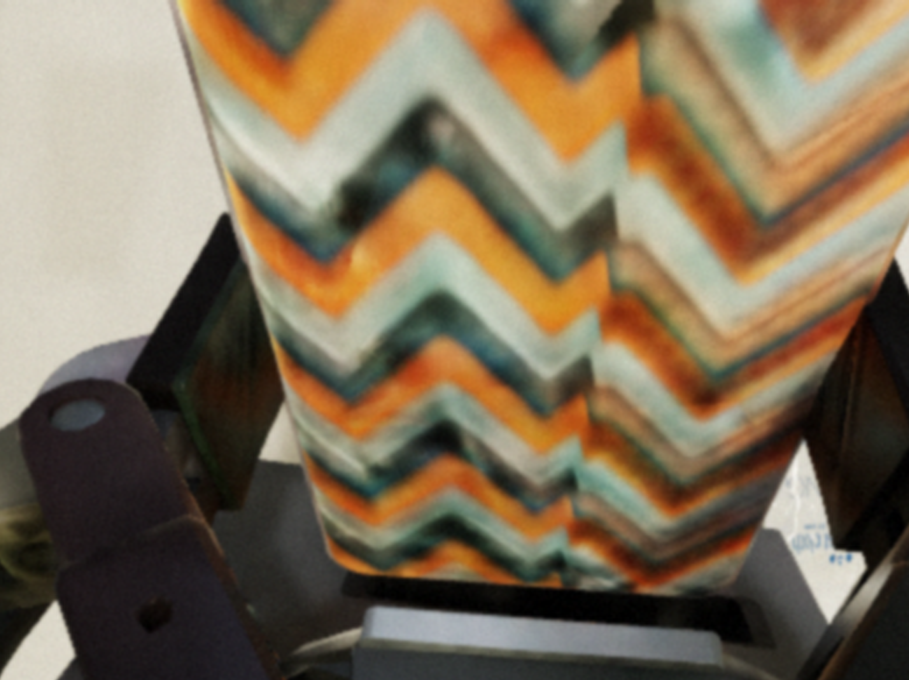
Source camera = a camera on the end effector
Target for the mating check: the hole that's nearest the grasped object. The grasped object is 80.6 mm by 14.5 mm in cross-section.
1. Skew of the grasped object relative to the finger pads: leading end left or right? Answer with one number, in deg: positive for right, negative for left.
0
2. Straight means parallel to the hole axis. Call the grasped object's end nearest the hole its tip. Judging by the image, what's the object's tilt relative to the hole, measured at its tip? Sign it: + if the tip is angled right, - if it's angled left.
3°
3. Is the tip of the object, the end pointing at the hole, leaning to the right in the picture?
Yes
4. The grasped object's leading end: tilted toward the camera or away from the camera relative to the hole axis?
away
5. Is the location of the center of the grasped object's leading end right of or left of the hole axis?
left
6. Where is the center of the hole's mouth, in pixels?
(561, 597)
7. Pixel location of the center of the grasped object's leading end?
(530, 561)
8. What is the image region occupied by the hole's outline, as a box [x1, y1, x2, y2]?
[363, 552, 755, 645]
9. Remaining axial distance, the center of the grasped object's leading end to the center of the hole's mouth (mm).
6.8 mm
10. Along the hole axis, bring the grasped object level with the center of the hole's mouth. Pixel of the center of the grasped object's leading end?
(525, 586)
